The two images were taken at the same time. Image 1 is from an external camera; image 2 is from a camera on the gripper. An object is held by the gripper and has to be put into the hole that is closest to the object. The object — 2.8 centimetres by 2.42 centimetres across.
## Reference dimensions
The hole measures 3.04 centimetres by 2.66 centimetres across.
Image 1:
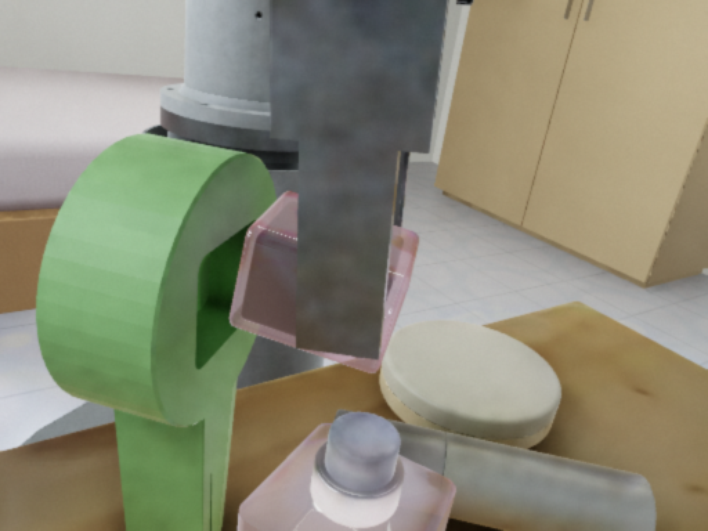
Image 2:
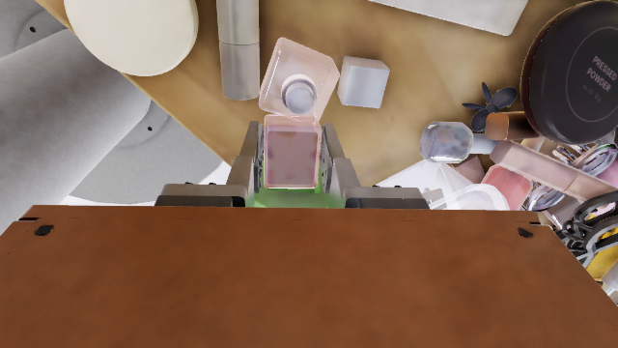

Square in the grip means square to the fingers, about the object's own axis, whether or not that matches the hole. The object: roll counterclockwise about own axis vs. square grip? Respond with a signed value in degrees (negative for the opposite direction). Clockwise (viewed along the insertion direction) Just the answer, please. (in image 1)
3

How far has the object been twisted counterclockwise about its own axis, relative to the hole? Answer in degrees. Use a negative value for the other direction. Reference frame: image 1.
2

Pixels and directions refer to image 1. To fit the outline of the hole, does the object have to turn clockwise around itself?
yes

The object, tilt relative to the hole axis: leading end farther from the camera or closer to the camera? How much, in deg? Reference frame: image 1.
closer, 7 degrees

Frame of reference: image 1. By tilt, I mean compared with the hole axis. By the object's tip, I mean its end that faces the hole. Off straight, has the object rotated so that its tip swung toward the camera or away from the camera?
Toward the camera

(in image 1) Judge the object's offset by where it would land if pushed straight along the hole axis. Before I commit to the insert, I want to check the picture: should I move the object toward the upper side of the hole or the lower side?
Move it toward the lower side in the picture.

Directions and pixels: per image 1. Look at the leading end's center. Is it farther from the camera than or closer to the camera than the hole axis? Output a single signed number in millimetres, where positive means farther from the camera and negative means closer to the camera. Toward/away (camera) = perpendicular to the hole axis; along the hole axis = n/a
-2

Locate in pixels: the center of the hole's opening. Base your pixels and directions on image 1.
(229, 290)

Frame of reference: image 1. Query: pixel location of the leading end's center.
(258, 253)

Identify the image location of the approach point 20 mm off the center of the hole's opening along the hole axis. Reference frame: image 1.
(313, 311)

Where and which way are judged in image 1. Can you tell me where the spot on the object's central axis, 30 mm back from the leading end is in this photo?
(386, 296)

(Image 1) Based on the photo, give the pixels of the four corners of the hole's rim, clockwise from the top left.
(198, 260), (259, 216), (251, 312), (194, 375)

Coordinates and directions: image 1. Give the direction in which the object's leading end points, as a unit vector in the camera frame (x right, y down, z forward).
[-0.95, -0.32, 0.05]

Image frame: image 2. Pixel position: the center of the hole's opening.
(292, 178)

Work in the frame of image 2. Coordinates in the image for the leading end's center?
(289, 179)

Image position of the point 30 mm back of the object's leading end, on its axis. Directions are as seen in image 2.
(292, 126)

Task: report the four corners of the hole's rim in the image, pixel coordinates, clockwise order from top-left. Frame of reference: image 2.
(267, 164), (316, 168), (321, 193), (265, 189)

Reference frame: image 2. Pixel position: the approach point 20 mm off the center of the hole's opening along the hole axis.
(297, 148)

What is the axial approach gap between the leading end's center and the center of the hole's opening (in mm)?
5 mm

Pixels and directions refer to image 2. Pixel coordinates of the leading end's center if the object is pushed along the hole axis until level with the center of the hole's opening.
(288, 187)

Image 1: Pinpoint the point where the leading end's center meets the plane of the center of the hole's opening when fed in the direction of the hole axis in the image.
(236, 249)

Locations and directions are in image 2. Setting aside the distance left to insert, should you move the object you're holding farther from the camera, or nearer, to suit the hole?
Farther

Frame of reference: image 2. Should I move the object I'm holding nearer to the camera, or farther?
I should move it farther.

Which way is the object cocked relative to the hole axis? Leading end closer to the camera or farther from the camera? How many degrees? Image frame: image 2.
closer, 7 degrees

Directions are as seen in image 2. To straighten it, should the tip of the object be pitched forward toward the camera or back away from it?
The tip should be pitched back away from the camera.
